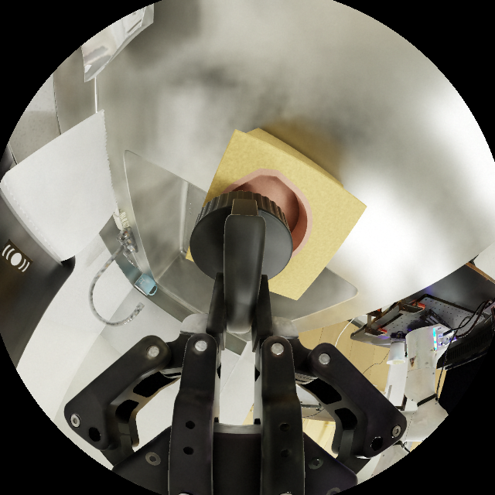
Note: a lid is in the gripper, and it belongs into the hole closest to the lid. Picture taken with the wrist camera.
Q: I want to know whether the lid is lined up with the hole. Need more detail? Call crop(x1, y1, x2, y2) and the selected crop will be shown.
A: crop(110, 150, 350, 390)
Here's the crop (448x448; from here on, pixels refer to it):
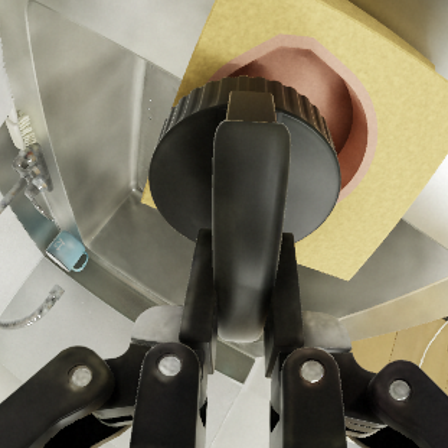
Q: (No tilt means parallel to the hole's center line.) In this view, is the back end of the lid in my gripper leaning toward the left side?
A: No
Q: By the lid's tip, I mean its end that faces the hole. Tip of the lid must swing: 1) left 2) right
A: 2
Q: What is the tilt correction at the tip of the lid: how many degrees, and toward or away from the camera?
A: 9° away from the camera
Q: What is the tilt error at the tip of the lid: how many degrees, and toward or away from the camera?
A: 9° toward the camera
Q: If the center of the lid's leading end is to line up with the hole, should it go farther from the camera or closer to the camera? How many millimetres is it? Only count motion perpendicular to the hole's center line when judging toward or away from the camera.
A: Closer, 4.2 mm
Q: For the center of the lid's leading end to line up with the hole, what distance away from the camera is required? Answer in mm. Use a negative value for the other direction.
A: -4.2
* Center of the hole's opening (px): [284, 142]
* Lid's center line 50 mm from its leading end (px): [242, 259]
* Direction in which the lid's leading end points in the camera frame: [-0.01, -0.63, 0.77]
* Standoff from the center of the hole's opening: 6.9 mm
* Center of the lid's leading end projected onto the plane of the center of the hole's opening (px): [246, 149]
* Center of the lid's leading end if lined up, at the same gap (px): [285, 148]
